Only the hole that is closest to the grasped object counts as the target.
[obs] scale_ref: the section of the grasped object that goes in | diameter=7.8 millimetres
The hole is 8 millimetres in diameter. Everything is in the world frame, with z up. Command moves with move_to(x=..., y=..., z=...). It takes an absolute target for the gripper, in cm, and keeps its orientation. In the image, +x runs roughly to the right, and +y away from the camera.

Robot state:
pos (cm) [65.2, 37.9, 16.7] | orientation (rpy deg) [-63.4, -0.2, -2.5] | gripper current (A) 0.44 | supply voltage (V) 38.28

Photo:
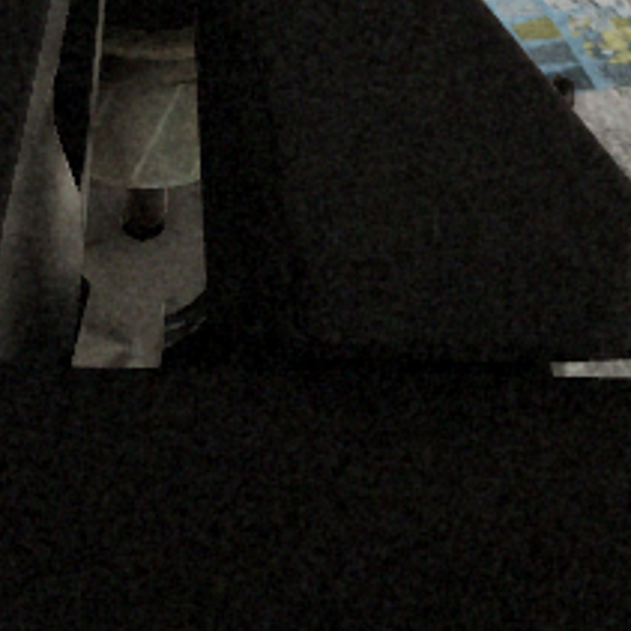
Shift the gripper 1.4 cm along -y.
move_to(x=65.2, y=36.5, z=16.7)
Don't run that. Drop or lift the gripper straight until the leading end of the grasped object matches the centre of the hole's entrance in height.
move_to(x=65.2, y=37.9, z=16.3)
